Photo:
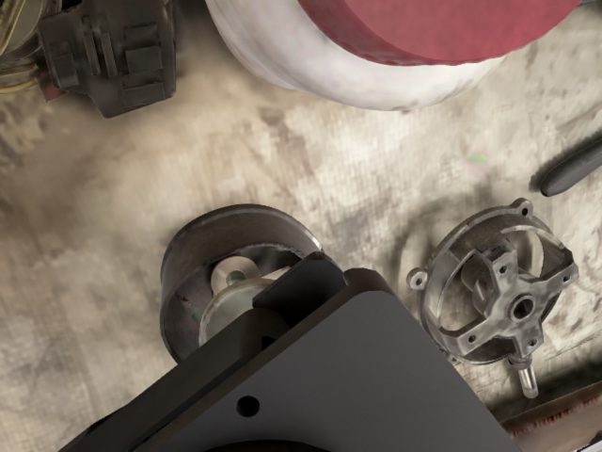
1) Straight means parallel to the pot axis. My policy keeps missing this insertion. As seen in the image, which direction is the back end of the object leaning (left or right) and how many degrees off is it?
Left, 9 degrees
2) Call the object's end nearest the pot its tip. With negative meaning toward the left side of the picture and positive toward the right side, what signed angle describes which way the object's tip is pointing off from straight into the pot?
+9°
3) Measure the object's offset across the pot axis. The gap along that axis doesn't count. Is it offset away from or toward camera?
Toward
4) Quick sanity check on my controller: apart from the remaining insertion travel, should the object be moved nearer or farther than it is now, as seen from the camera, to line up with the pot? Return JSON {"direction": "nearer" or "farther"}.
{"direction": "farther"}
